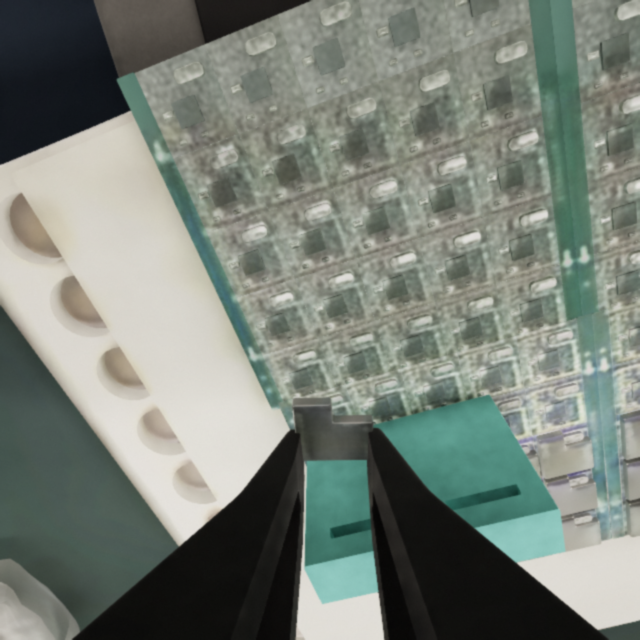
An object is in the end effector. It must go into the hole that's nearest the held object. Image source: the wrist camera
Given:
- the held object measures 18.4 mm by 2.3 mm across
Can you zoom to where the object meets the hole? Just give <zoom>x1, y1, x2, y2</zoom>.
<zoom>210, 310, 470, 570</zoom>
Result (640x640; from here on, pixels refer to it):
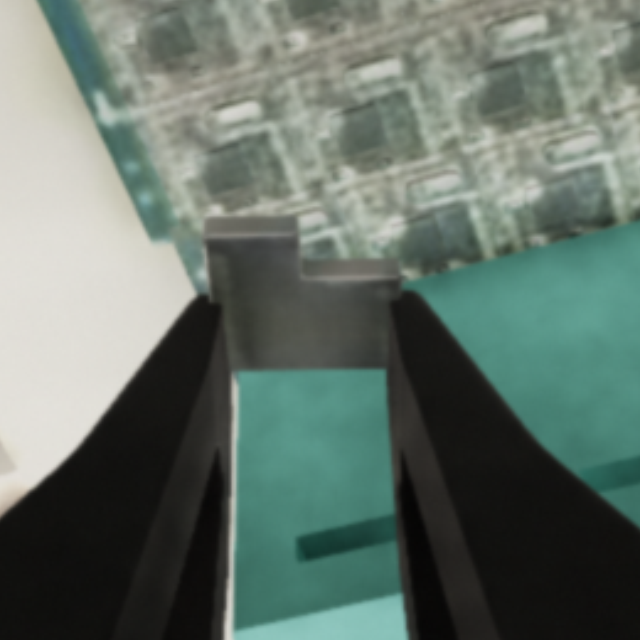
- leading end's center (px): [308, 362]
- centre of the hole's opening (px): [378, 530]
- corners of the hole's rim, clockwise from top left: [295, 537], [460, 498], [465, 524], [296, 563]
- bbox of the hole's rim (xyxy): [295, 498, 465, 563]
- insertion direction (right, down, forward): [0.31, 0.86, 0.41]
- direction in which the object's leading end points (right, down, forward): [0.05, 0.80, 0.59]
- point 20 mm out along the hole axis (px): [328, 403]
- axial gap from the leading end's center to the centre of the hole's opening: 27.6 mm
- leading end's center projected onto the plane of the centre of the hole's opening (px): [381, 543]
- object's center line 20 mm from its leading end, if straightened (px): [246, 207]
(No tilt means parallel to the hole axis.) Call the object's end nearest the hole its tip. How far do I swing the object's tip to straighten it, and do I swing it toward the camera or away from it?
14°, toward the camera
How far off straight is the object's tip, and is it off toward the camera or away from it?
14°, away from the camera
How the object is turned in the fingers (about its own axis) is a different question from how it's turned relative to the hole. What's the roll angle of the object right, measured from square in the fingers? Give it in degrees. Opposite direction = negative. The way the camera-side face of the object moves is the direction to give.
0
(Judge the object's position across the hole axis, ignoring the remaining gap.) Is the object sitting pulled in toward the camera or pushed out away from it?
Pulled in toward the camera, 1.7 mm.
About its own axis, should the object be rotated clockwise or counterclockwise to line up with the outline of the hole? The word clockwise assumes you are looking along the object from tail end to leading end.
counterclockwise
